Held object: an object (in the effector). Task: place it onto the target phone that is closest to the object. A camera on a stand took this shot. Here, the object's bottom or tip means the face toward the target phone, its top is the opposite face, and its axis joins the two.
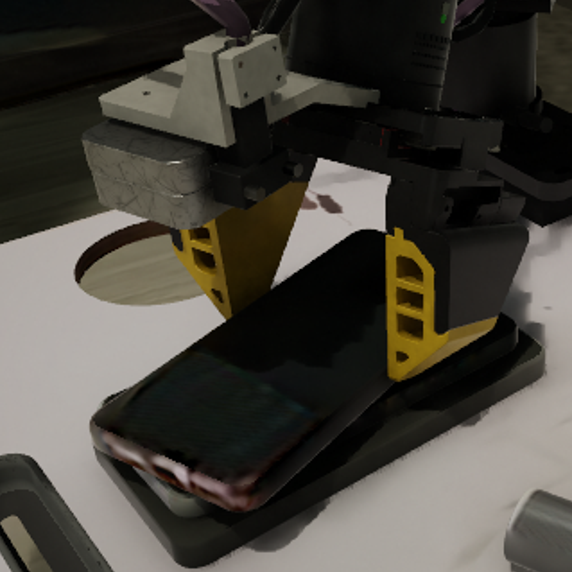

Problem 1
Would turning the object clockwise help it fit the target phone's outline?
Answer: Yes.

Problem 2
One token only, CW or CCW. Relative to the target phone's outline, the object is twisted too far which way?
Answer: CCW
